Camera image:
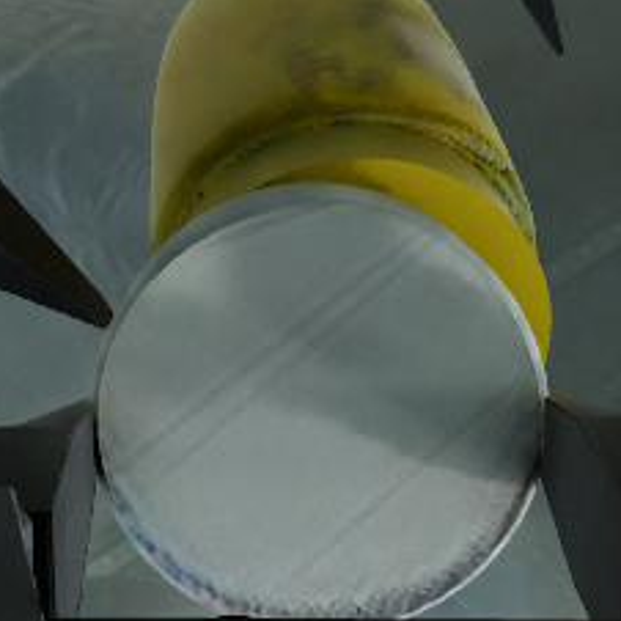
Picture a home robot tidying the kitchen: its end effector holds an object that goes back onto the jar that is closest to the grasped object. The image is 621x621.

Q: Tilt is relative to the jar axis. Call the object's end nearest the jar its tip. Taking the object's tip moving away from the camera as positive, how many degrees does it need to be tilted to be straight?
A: -13°

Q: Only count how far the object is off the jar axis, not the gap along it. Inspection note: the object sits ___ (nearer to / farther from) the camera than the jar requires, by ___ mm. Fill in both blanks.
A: Farther from, 2.9 mm

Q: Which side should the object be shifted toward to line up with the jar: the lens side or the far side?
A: the lens side

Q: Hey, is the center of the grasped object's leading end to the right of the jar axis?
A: No

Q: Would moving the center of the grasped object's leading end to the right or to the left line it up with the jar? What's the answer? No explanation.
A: Right

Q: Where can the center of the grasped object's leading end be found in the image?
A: (312, 386)

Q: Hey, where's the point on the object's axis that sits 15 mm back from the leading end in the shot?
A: (317, 422)

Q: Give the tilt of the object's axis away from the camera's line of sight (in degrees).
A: 18 degrees

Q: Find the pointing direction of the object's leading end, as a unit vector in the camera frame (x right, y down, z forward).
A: [0.05, -0.18, 0.98]

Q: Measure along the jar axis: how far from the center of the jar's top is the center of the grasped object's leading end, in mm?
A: 7.1 mm

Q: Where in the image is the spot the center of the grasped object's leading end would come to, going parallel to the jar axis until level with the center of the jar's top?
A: (309, 360)
